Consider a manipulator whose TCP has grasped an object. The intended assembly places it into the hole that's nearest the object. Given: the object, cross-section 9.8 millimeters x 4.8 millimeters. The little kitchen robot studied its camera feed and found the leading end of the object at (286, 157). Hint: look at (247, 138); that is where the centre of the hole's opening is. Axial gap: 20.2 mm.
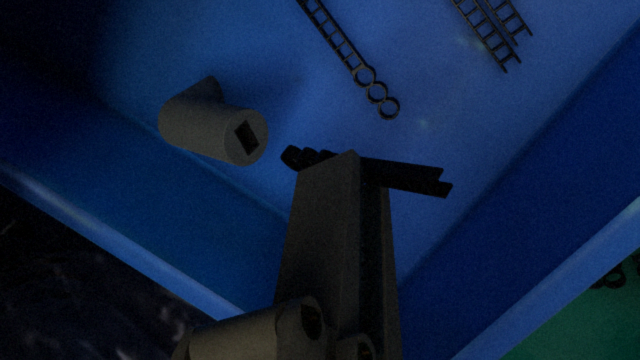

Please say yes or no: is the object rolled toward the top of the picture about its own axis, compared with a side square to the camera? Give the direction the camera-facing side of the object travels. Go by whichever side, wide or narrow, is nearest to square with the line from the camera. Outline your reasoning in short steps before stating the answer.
Across its leading end, its midline runs from (283, 162) to (290, 152)
Square to the camera, that would run from (285, 163) to (287, 150)
So it's rolled about 33° toward the top of the picture
Answer: yes

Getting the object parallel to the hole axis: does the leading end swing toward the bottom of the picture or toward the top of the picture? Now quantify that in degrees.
4 deg up

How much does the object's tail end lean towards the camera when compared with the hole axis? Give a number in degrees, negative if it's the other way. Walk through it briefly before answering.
If it were straight, the object would be seen about 46° from end-on
It's seen about 37° from end-on
Its tail end leans 46 - 37 = 9° nearer to the camera, so its leading end points further from the camera
Answer: 9

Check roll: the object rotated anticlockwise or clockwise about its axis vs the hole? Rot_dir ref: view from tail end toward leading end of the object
anticlockwise

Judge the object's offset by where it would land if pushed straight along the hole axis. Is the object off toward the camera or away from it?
away
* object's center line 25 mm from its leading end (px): (332, 164)
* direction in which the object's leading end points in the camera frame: [-0.65, -0.13, 0.75]
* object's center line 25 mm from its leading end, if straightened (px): (339, 171)
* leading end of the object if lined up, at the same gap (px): (283, 147)
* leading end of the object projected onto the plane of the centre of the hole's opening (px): (250, 147)
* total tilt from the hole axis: 10 deg
